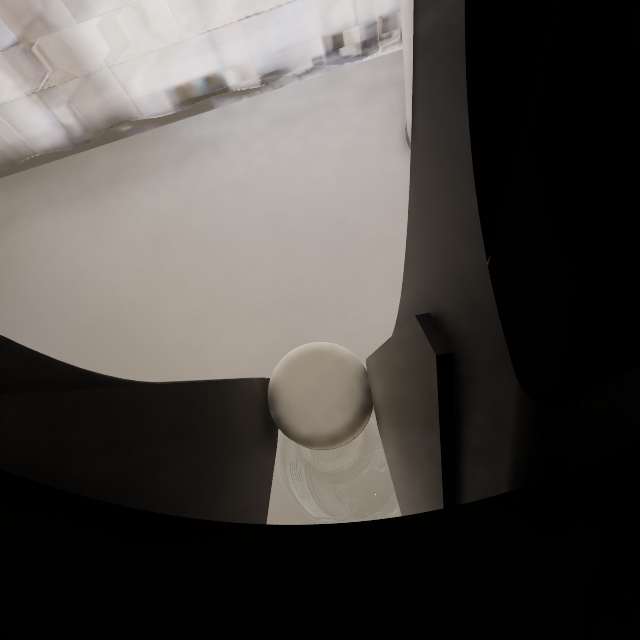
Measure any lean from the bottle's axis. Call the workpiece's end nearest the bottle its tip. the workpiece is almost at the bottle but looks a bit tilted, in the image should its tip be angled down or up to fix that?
its tip should be angled down.

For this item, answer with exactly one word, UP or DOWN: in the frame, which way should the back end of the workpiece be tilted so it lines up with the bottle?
UP

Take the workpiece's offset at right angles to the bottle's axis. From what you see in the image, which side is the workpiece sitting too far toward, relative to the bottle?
The right

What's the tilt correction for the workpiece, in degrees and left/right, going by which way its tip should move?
4° right

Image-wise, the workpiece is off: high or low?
High
